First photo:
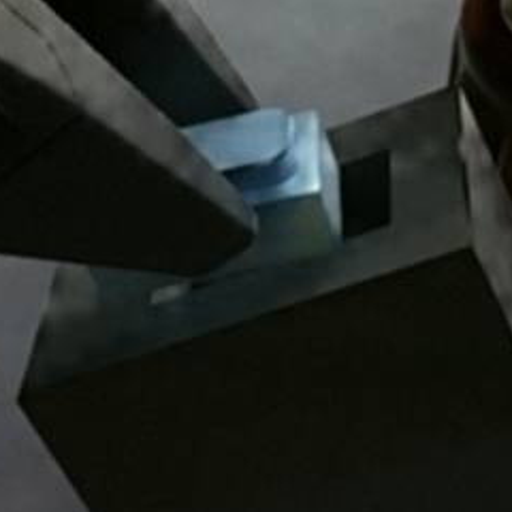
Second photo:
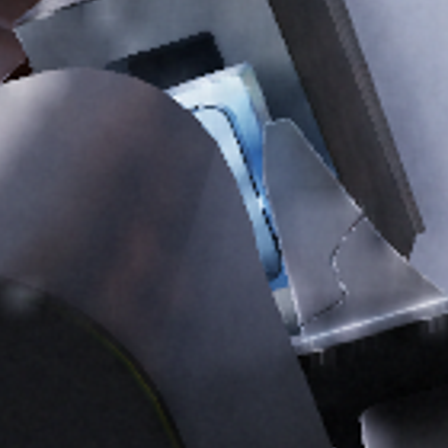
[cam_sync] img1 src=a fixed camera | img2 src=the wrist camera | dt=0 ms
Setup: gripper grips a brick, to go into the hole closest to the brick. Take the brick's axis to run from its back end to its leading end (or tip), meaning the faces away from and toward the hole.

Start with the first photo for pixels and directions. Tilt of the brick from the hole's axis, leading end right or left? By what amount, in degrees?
5 degrees left

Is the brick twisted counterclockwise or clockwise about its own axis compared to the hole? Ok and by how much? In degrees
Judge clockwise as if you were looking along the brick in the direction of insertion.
0 degrees

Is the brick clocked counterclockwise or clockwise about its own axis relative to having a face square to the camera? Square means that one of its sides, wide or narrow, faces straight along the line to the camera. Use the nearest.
Clockwise

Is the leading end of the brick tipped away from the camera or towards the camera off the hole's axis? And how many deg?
11 degrees away

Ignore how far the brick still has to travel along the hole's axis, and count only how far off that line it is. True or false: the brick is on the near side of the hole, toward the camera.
True

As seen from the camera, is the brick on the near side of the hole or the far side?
near

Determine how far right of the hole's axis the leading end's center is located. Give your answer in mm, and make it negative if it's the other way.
-6.2
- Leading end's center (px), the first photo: [221, 232]
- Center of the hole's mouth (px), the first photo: [272, 225]
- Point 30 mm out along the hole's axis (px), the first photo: [173, 40]
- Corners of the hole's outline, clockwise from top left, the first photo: [166, 226], [390, 147], [391, 224], [149, 305]
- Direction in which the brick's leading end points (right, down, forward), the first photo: [0.28, 0.77, 0.57]
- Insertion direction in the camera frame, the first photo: [0.41, 0.81, 0.41]
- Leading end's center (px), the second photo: [236, 177]
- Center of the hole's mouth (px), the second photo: [198, 147]
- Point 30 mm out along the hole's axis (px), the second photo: [138, 235]
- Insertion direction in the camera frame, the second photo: [0.20, -0.36, 0.91]
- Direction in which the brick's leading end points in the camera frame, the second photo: [0.11, -0.18, 0.98]
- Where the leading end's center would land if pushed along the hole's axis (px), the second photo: [243, 164]
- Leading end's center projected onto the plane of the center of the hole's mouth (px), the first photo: [237, 261]

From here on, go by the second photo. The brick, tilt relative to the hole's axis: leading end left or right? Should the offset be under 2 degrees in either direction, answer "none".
Left
